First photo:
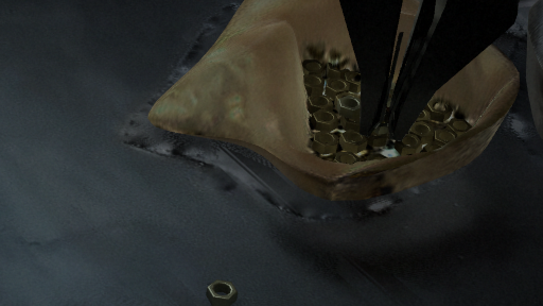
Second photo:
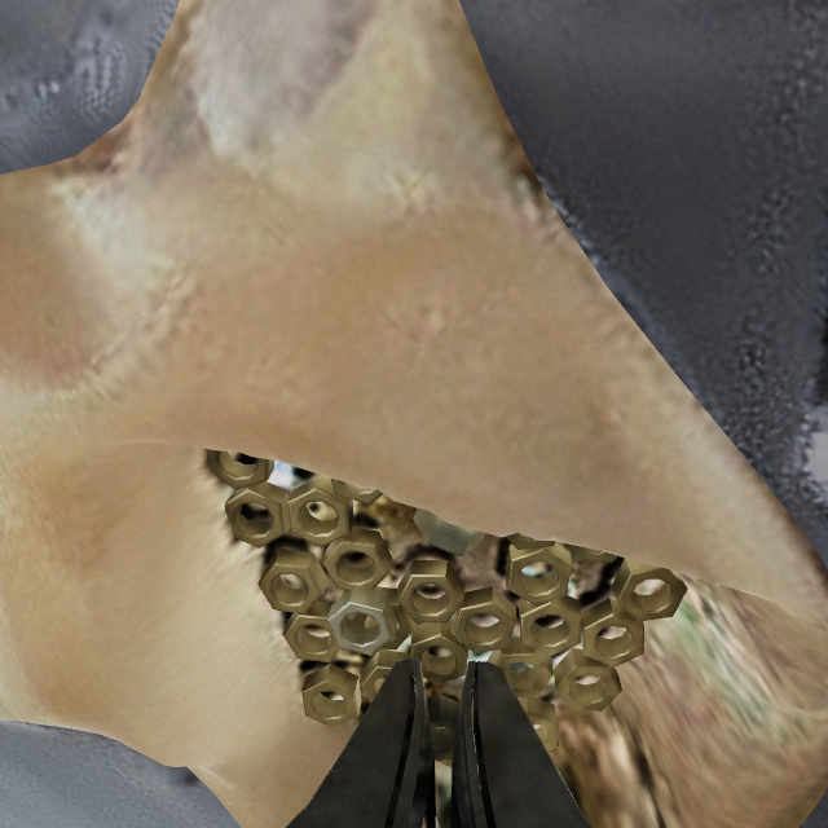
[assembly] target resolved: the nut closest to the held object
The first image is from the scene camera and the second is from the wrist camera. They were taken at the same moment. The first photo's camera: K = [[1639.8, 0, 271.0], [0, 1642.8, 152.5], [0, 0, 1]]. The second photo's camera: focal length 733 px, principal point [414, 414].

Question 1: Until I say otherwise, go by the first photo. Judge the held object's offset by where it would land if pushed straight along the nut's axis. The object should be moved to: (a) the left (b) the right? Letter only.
a
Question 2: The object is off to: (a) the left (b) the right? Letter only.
b
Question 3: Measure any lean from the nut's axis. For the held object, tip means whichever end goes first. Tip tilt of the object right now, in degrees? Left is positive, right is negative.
+3.4°
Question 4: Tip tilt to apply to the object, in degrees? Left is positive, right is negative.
-3.4°
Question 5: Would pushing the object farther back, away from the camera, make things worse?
No
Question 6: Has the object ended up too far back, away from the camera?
No
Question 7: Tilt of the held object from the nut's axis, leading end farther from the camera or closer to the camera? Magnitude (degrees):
Farther, 7.3°
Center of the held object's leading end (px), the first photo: [379, 125]
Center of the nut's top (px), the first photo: [376, 130]
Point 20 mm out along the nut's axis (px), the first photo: [386, 82]
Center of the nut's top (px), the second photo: [438, 661]
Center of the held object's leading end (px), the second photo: [440, 715]
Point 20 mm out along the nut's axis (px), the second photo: [427, 783]
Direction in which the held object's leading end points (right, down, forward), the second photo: [0.04, -0.50, 0.86]
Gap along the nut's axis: 5.5 mm
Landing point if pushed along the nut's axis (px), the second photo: [442, 685]
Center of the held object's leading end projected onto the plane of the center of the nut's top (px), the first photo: [376, 138]
